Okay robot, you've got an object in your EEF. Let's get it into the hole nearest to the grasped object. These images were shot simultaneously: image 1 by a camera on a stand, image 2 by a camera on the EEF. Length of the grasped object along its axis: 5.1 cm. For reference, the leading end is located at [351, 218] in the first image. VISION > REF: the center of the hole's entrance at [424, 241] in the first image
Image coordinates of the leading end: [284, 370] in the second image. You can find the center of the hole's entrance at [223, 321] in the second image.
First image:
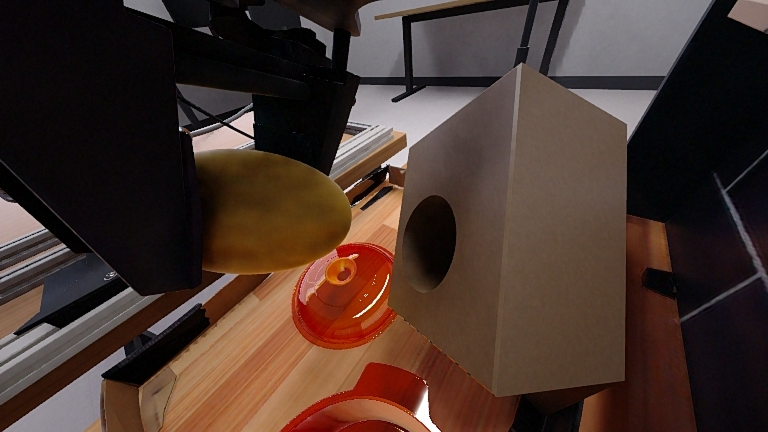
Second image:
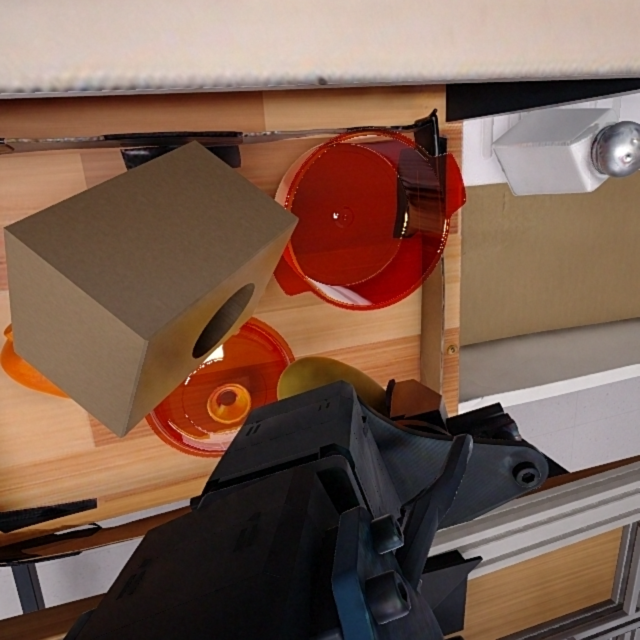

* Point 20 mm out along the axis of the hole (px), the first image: [372, 232]
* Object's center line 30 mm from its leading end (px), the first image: [242, 212]
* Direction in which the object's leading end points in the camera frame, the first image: [0.97, 0.06, 0.23]
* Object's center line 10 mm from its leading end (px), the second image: [307, 387]
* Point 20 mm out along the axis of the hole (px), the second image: [267, 355]
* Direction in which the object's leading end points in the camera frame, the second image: [-0.78, -0.61, -0.10]
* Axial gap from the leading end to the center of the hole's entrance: 28.4 mm
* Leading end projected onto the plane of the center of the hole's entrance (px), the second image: [221, 320]
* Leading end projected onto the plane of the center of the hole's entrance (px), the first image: [430, 233]
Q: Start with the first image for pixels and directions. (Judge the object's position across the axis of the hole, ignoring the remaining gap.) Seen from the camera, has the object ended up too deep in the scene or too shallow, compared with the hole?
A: Too shallow
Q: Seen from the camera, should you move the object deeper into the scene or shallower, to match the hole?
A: Deeper
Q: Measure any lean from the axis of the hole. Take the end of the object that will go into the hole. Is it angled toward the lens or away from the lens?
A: Toward the lens
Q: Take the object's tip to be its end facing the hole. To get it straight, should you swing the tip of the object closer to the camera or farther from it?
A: farther
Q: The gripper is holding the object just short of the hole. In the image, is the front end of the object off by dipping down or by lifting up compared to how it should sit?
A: up
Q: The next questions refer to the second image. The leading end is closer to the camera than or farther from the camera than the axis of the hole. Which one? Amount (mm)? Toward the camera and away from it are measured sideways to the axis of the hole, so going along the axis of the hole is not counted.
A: Closer, 4.7 mm
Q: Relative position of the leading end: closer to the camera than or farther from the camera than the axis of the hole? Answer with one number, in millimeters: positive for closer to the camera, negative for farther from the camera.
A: 4.7
